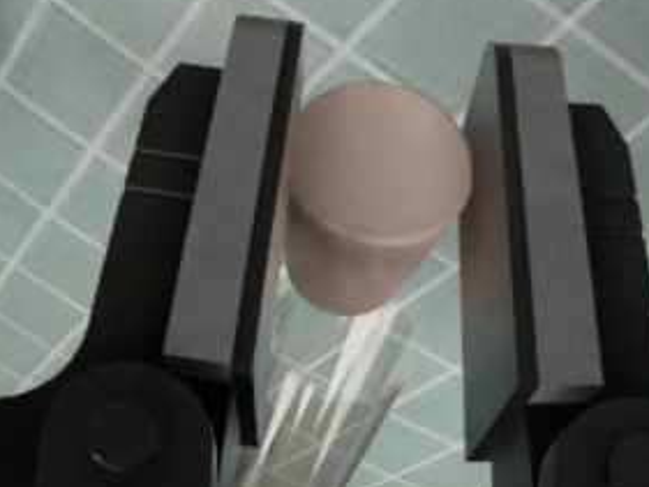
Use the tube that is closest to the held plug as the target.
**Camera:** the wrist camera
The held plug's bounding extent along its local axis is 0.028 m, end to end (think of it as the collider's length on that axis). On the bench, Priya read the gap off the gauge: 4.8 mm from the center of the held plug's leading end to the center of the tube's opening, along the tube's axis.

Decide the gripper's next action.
Swing the held plug's tail end 14° to the far side, pivoting on its leading end. Move the held plug 3.3 mm right and 7.2 mm to the near side. Then guide it straight in.
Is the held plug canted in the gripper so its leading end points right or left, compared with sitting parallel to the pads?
Left
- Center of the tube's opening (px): (345, 333)
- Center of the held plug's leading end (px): (345, 262)
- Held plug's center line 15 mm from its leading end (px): (362, 210)
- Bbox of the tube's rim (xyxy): [278, 280, 410, 390]
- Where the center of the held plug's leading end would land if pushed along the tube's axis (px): (337, 282)
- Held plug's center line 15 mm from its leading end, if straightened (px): (372, 186)
